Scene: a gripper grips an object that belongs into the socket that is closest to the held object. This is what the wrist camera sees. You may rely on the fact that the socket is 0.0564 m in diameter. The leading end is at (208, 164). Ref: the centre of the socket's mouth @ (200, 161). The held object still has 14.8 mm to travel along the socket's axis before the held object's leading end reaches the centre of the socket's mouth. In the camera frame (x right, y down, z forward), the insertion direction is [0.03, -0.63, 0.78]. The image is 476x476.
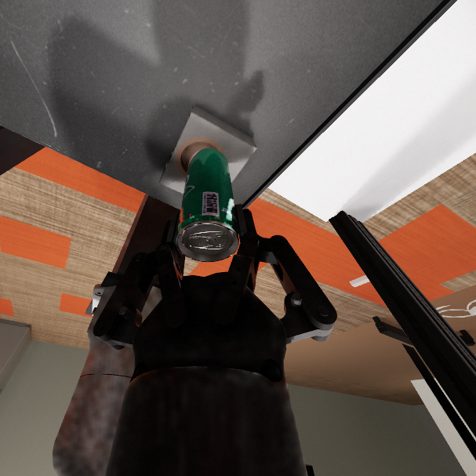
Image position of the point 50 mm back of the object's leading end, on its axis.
(208, 186)
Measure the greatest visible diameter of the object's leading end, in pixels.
35 px
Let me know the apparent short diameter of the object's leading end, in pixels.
31 px
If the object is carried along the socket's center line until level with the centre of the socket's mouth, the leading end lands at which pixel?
(208, 159)
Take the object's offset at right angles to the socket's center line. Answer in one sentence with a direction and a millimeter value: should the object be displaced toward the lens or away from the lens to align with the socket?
It should be displaced 4 mm away from the lens.
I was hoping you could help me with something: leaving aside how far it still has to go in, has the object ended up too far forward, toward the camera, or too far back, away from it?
forward
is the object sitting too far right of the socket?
yes
